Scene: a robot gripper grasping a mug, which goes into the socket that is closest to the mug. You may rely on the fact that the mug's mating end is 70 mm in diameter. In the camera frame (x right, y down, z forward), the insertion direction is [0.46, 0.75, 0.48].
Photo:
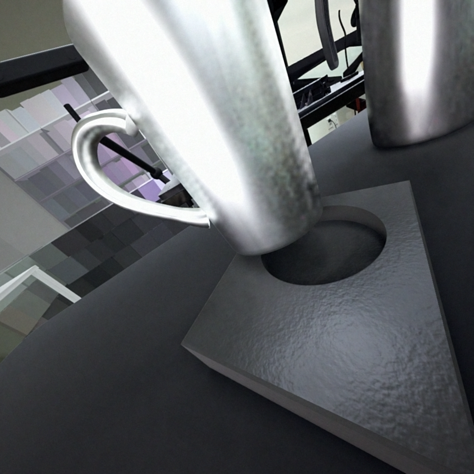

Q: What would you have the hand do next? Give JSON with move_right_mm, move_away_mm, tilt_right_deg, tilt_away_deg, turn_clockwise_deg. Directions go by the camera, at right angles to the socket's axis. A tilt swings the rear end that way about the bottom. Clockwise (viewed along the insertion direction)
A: {"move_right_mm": 20.2, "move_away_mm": -20.3, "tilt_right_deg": 2, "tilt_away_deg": -5, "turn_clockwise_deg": 0}

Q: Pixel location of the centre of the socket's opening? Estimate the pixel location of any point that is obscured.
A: (313, 238)

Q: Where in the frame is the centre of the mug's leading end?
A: (273, 224)

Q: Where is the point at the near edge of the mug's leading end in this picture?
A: (280, 250)

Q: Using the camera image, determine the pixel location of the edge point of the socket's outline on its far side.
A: (299, 213)

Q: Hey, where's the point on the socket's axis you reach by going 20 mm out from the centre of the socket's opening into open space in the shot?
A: (304, 212)

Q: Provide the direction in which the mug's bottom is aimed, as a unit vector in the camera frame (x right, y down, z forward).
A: [0.49, 0.78, 0.40]

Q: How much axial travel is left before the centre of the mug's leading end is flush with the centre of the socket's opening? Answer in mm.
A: 8.2 mm

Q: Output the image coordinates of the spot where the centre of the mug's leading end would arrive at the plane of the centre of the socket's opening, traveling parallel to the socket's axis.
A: (278, 233)

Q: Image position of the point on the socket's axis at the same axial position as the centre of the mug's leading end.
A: (310, 228)
